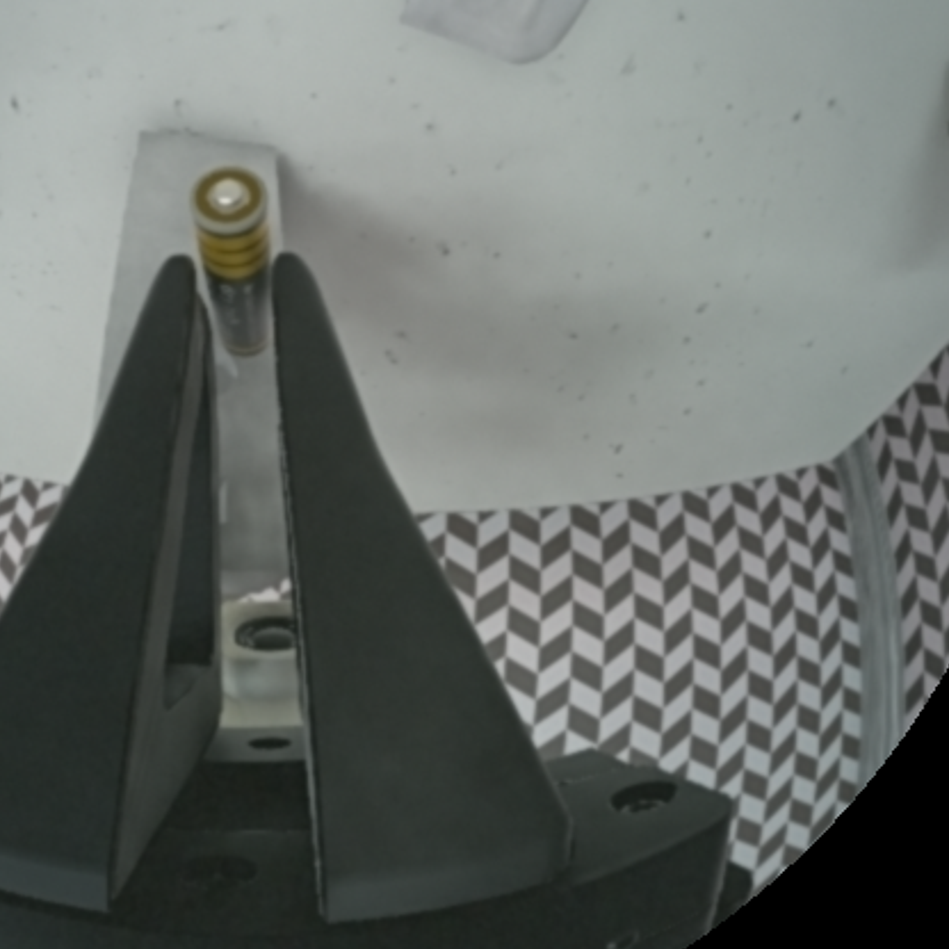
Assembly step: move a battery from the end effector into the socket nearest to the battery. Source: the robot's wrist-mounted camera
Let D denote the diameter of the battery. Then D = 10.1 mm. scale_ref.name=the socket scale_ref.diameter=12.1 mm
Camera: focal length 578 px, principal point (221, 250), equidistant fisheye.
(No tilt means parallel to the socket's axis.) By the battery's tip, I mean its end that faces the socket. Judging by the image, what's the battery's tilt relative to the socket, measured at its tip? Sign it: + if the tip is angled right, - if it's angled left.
11°
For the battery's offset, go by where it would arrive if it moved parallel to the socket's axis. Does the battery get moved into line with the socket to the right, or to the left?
left
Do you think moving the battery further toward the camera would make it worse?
No
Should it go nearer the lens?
Yes
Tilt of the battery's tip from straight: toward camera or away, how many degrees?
Away, 11°
